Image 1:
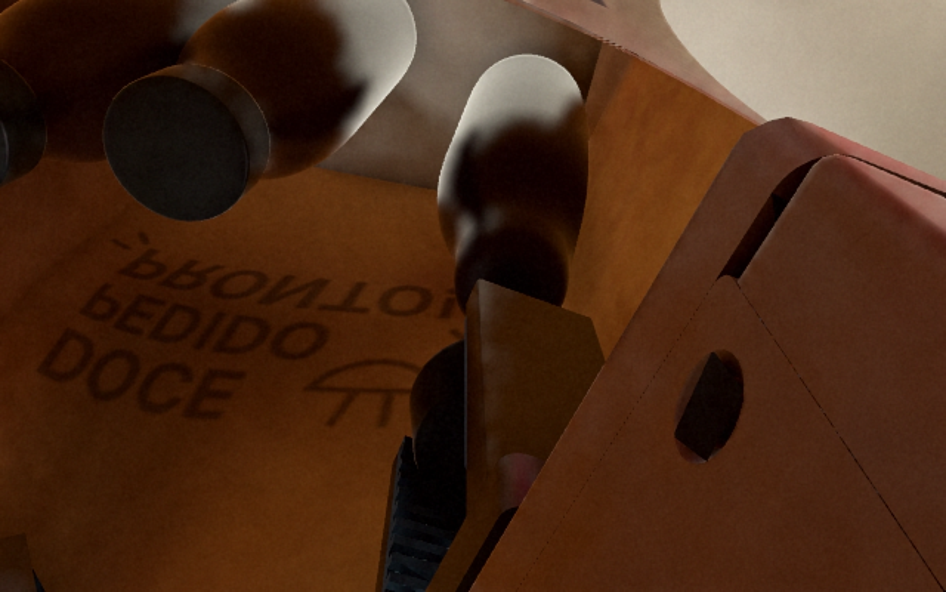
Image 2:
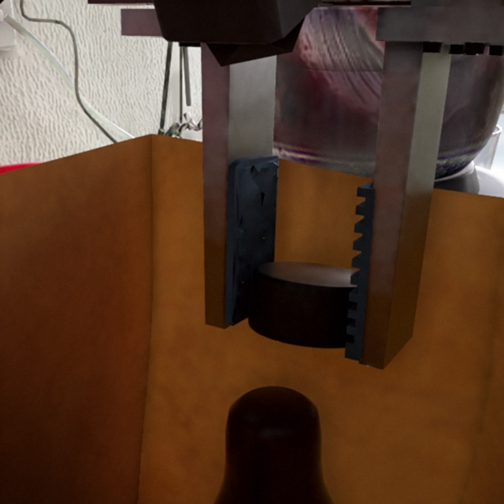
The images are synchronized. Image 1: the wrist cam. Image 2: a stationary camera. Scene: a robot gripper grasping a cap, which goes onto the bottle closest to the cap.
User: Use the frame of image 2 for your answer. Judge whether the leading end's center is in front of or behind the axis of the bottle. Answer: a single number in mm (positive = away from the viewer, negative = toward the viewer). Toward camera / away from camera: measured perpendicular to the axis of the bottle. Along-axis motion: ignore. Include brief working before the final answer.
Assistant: Image 2: leading end at [308, 329], bottle at [273, 403]
Image 1: leading end at [487, 396], bottle at [509, 296]
Let g be the gap along the axis, d the offset away from image 2's camera, and s the offset to the right in image 2
s ≈ 9.3 mm
In image 2 it looks 18.6 mm out along the axis: 0.83 g + 0.56 d - 0.02 s = 18.6
In image 1 it looks -2.5 mm across the axis (right is positive): 0.99 d + 0.14 s = -2.5
Solving: g = 25.2 mm, d = -3.8 mm
=> -3.8
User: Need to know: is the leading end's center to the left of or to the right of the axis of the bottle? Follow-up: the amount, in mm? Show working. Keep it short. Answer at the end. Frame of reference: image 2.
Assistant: Leading end at [308, 329], bottle at [273, 403]
Gap along the axis ≈ 25.3 mm
Pushed straight on, it lands at [307, 412]
Its miss has a component of 34.1 px to the right
Scale that way ≈ 3.65 px/mm
Offset = 34.1 / 3.65 = 9.3 mm
=> right, 9.3 mm
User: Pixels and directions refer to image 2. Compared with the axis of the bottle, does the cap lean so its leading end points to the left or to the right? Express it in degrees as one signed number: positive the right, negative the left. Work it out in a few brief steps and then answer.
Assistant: Leading end at [308, 329]
10 mm back along its center line: [312, 292]
If it were straight, that would be at [308, 294]
The difference has a component of 3.9 px to the right
At about 3.96 px/mm, that's 3.9 / 3.96 = 1.0 mm
Its tail end leans asin(1.0 / 10) = 6° that way, so its leading end points to the left
=> -6
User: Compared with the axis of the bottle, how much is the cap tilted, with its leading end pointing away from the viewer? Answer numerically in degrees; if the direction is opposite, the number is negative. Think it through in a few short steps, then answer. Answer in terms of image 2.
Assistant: If it were straight, the cap would be seen about 62° from end-on
It's seen about 74° from end-on
Its tail end leans 74 - 62 = 12° away from the viewer, so its leading end points toward the viewer
=> -12
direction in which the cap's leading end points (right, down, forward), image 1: [-0.13, -0.53, 0.84]
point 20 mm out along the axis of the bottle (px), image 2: [272, 340]
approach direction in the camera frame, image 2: [0.02, 0.93, 0.37]
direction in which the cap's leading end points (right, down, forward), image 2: [-0.09, 0.98, 0.17]
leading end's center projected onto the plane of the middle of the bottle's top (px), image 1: [495, 332]
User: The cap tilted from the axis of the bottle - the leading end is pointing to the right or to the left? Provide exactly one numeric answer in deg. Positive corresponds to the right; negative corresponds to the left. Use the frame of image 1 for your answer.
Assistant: -13
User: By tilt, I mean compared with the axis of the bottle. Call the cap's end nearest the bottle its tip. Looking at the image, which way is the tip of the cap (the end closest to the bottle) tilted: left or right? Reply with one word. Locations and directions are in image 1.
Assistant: left
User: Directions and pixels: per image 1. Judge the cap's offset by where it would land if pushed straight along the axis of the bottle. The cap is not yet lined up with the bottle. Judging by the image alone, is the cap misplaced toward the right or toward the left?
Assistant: Toward the left
